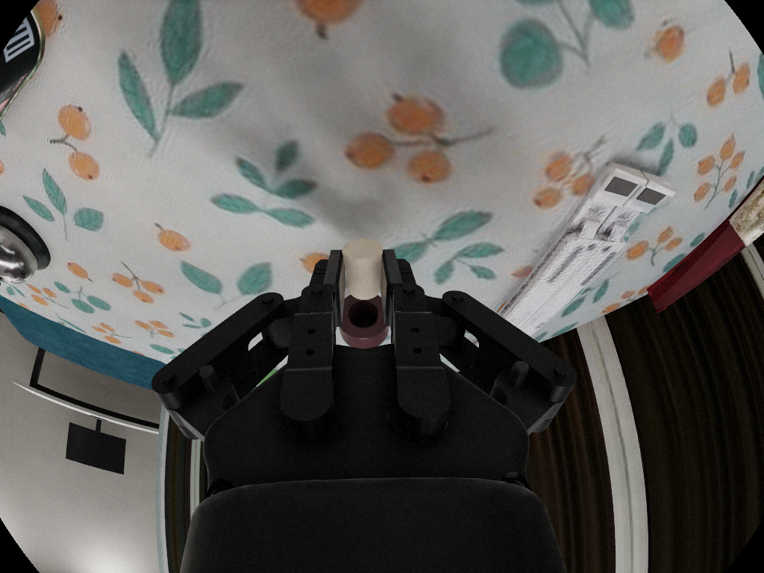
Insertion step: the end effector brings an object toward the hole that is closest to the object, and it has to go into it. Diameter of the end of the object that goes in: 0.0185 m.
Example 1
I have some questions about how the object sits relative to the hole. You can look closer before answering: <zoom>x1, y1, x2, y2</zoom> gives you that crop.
<zoom>290, 200, 450, 360</zoom>
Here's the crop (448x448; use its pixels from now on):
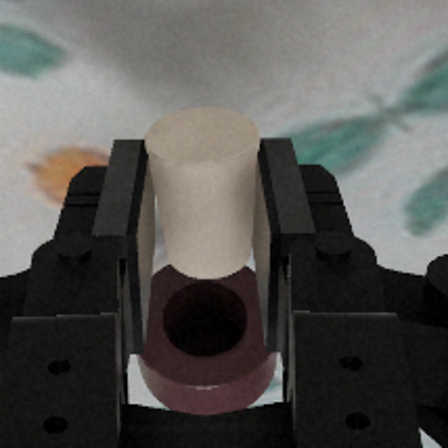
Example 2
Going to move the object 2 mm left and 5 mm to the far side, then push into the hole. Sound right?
Not yet. Swing the object's tail end 21° to the near side, pivoting on its leading end. Then make that move, and guide it straight in.
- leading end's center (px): (209, 253)
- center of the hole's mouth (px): (204, 318)
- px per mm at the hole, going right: 4.3
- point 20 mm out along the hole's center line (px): (201, 275)
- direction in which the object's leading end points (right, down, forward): [0.02, 0.79, 0.61]
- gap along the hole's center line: 36 mm
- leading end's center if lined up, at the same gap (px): (198, 234)
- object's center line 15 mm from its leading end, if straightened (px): (207, 209)
